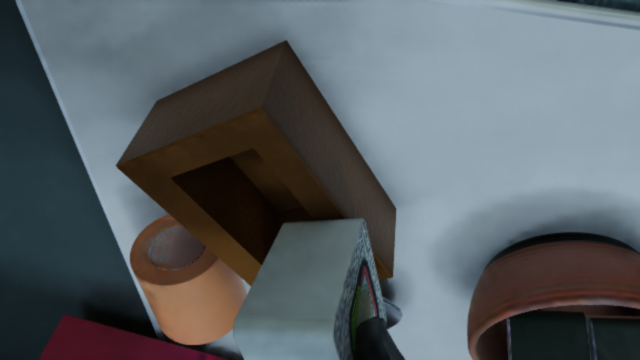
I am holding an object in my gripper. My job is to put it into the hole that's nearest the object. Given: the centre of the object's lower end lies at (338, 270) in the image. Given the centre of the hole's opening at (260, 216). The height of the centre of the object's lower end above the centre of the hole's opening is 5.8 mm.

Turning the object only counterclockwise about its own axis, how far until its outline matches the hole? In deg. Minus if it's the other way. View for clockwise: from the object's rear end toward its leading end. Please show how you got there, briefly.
Across its leading end, its midline runs from (302, 271) to (376, 270)
Matched to the hole, that would run from (305, 277) to (373, 262)
So it's rolled about 14° clockwise
Answer: +14
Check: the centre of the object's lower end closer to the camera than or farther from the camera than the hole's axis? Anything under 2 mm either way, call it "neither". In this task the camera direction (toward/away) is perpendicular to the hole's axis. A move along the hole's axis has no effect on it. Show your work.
Leading end at (338, 270), hole at (260, 216)
Gap along the axis ≈ 5.8 mm
Pushed straight in, it lands at (341, 253)
Its miss has a component of 18.3 px farther from the camera
Scale that way ≈ 2.14 px/mm
Offset = 18.3 / 2.14 = 8.6 mm
Answer: farther
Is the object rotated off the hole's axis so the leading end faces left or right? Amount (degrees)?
right, 7°
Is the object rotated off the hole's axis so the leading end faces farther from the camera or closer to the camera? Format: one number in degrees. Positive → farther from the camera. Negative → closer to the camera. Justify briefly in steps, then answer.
If it were straight, the object would be seen about 58° from end-on
It's seen about 44° from end-on
Its rear end leans 58 - 44 = 14° closer to the camera, so its leading end points farther from the camera
Answer: +14
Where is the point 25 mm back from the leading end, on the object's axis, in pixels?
(316, 344)
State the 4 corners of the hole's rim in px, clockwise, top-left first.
(169, 177), (253, 147), (341, 252), (264, 268)
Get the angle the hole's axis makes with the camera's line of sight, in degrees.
53°
